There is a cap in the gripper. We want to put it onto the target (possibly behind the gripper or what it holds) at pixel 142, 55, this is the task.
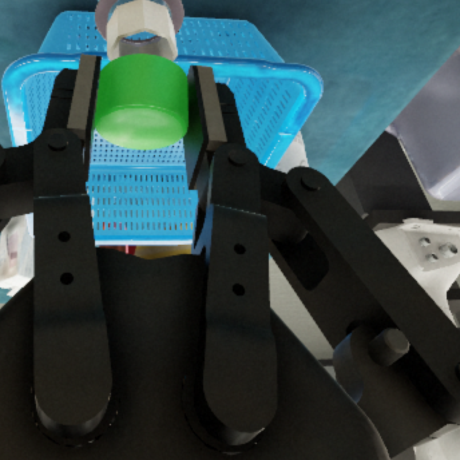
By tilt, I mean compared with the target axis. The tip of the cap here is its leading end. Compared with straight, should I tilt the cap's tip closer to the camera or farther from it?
Farther from the camera.

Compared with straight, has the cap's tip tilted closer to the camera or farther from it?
Closer to the camera.

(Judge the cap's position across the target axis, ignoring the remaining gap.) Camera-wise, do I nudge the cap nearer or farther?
nearer

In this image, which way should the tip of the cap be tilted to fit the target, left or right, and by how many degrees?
Left, 6 degrees

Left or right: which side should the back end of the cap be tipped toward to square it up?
Right

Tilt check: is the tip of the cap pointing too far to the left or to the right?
right
